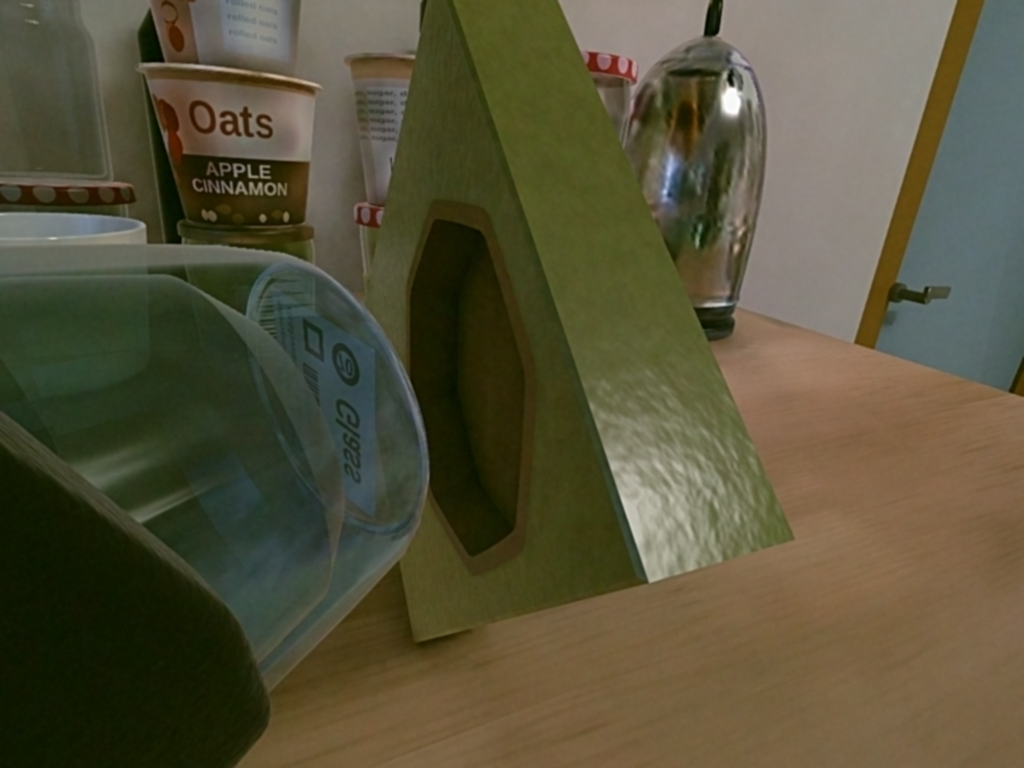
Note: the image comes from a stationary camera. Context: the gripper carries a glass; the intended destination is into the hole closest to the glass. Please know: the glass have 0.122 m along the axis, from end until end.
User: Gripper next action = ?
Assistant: Tilt the glass's tail end 17 deg up in the image and 22 deg away from the camera, pivoting on its leading end. Then guide it straight in.
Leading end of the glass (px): [331, 402]
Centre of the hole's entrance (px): [452, 387]
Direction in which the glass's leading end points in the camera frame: [0.63, -0.35, 0.69]
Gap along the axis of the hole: 20.6 mm
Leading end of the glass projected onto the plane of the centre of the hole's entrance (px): [451, 389]
